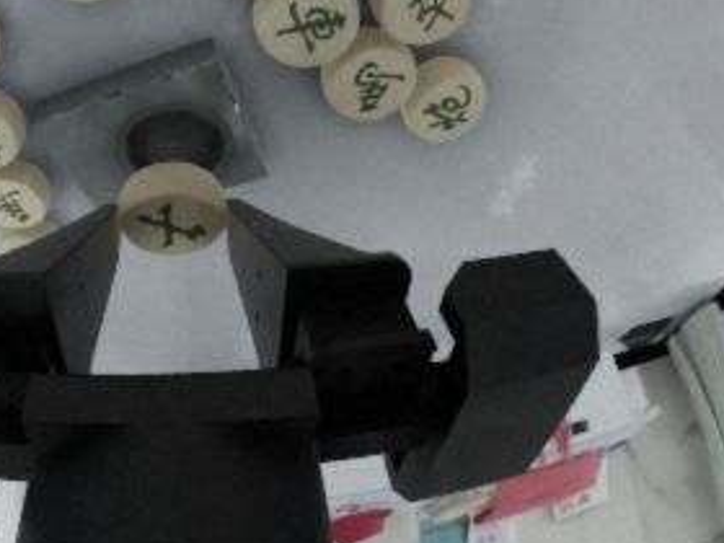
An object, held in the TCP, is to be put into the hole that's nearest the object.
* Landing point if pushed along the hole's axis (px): (172, 139)
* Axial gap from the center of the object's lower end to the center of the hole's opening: 28.6 mm
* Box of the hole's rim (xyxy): [124, 110, 224, 182]
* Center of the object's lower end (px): (172, 196)
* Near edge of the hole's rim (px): (174, 110)
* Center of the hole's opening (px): (174, 149)
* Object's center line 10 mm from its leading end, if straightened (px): (172, 218)
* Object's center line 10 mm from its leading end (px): (172, 218)

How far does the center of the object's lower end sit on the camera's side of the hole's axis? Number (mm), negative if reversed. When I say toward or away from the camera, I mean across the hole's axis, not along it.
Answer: 5.2

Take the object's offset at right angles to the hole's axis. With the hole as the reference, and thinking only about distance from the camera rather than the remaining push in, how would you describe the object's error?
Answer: Closer to the camera than the target
